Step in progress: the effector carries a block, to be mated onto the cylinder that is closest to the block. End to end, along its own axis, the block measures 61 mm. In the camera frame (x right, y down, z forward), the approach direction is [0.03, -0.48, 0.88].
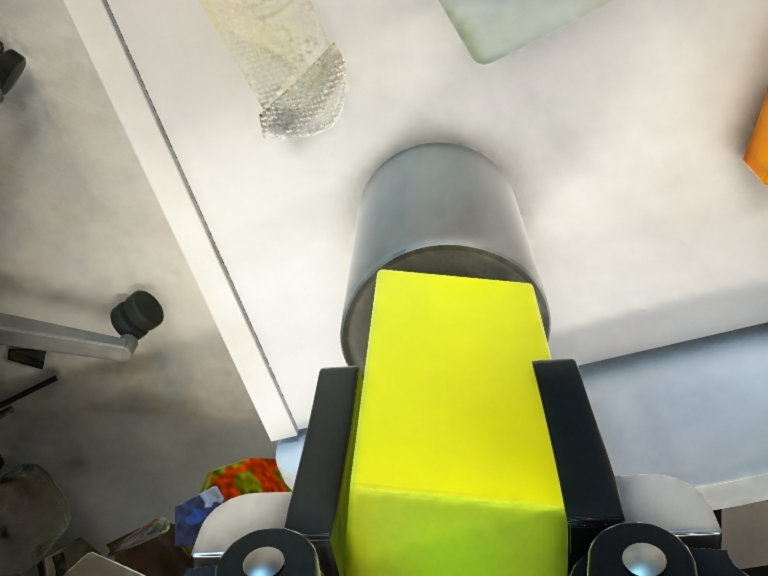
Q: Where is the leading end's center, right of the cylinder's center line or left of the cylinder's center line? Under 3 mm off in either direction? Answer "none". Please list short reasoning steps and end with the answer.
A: Leading end at [446, 340], cylinder at [445, 335]
Gap along the axis ≈ 7.6 mm
Pushed straight on, it lands at [445, 320]
Its miss has a component of 1.2 px right
Scale that way ≈ 4.85 px/mm
Offset = 1.2 / 4.85 = 0.2 mm
Final answer: none
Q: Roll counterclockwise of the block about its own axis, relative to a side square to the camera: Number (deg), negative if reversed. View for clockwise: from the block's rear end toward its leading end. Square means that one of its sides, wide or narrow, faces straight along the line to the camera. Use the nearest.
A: -9
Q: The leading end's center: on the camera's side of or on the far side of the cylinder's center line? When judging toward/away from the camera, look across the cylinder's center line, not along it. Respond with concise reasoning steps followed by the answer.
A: Leading end at [446, 340], cylinder at [445, 335]
Gap along the axis ≈ 7.6 mm
Pushed straight on, it lands at [445, 320]
Its miss has a component of 14.9 px towards the camera
Scale that way ≈ 4.12 px/mm
Offset = 14.9 / 4.12 = 3.6 mm
Final answer: camera's side
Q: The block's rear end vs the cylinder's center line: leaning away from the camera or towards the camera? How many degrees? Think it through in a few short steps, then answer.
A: If it were straight, the block would be seen about 33° from end-on
It's seen about 31° from end-on
Its rear end leans 33 - 31 = 2° towards the camera, so its leading end points away from the camera
Final answer: 2° towards
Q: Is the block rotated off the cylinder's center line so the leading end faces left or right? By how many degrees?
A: 1° right
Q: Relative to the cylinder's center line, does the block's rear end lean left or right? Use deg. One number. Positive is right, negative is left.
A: -1
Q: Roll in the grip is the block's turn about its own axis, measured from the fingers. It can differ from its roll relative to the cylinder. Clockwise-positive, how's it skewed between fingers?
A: +10°
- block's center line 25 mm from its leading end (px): [449, 416]
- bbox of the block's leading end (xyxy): [366, 267, 533, 408]
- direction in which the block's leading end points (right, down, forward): [0.05, -0.46, 0.89]
